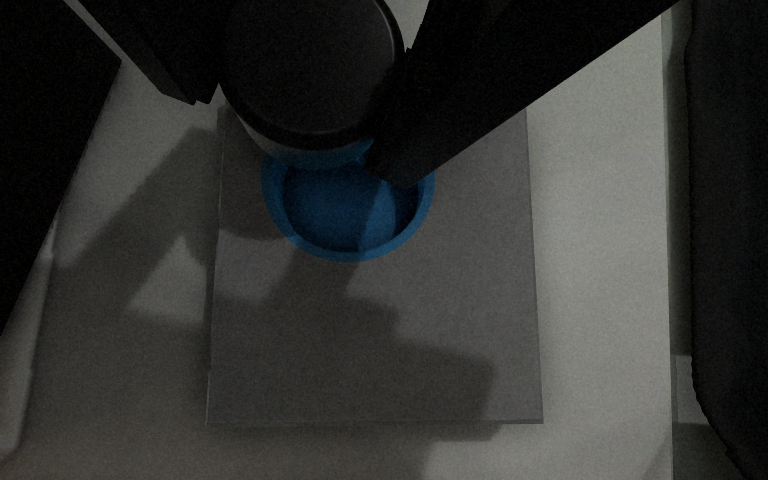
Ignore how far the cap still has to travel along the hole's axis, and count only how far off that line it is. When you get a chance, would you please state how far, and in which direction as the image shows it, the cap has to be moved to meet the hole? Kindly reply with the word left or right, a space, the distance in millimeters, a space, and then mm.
right 4 mm
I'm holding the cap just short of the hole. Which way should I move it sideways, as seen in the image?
Right.
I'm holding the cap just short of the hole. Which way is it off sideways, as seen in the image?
Left.
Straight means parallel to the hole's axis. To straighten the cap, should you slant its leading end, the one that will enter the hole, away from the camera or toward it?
toward
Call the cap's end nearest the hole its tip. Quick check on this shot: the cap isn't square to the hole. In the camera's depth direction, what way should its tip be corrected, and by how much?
Toward the camera, 10°
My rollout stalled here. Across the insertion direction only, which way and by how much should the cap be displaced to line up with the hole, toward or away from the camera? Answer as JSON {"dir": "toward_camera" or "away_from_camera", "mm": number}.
{"dir": "toward_camera", "mm": 18}
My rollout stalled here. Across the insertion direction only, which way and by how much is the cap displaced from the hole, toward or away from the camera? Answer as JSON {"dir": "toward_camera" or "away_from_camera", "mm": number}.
{"dir": "away_from_camera", "mm": 18}
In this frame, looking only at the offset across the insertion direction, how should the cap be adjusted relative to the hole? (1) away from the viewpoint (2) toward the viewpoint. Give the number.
2
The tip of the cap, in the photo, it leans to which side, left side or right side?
left
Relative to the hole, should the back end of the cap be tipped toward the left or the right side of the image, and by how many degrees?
Toward the left side, 4 degrees
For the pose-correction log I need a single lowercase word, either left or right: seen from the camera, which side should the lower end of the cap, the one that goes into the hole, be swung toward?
right
